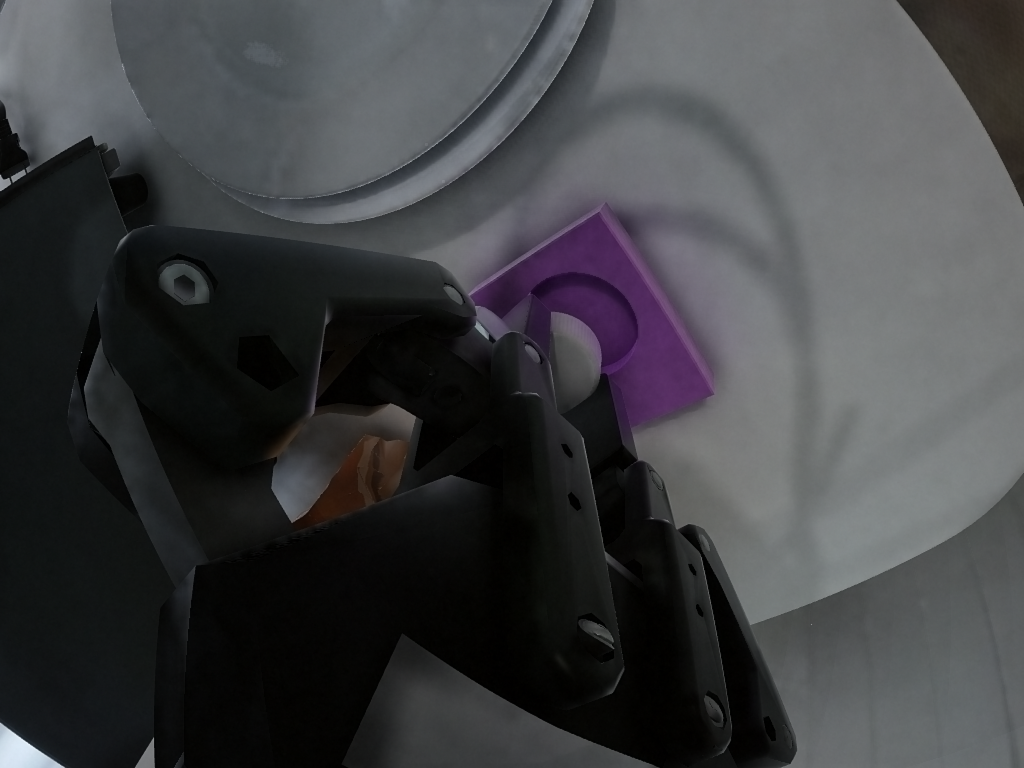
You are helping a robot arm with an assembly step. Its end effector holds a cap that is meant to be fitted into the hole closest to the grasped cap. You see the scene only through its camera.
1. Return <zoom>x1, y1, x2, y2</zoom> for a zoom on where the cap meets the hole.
<zoom>400, 140, 710, 450</zoom>
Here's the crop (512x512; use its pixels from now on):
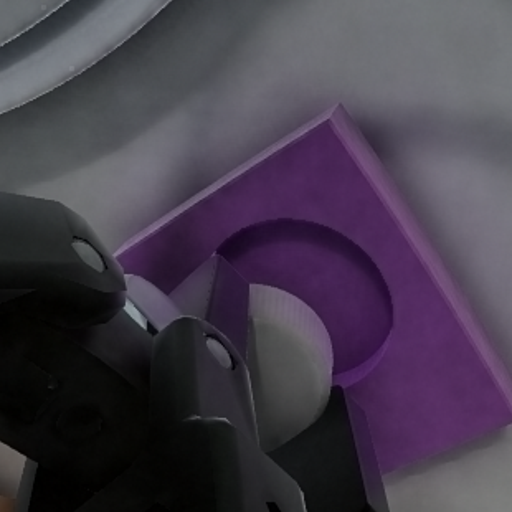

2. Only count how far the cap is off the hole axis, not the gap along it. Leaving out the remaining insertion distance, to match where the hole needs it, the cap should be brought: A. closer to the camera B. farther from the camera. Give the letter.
A

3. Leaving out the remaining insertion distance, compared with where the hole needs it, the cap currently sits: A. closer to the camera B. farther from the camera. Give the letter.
B

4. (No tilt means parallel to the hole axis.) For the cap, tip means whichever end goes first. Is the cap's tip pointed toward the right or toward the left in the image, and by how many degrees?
Toward the left, 11°

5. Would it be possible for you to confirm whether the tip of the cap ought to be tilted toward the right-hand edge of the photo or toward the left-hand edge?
It ought to be tilted toward the right-hand edge.

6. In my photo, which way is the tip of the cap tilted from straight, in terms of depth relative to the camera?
Away from the camera

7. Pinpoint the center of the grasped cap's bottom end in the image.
(249, 358)

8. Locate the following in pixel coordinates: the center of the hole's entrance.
(294, 311)

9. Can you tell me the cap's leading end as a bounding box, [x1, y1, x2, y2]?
[166, 282, 332, 425]

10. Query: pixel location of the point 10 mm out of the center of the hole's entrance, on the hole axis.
(281, 340)

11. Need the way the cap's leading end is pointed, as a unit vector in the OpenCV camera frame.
[0.11, -0.56, 0.82]

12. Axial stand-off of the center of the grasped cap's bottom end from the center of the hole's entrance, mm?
4.8 mm

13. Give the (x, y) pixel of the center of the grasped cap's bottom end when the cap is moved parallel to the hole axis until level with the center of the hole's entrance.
(256, 344)
